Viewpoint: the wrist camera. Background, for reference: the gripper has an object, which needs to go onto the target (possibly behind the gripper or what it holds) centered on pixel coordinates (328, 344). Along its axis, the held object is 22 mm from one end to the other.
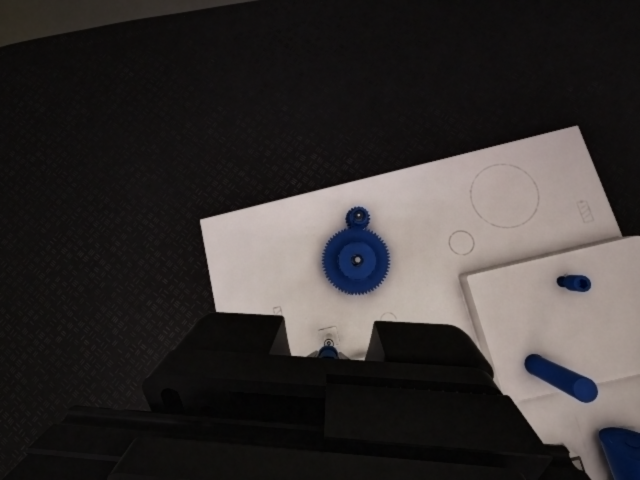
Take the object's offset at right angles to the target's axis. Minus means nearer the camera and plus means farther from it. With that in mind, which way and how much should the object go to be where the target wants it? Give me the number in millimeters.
+4 mm

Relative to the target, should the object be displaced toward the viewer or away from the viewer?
Away from the viewer
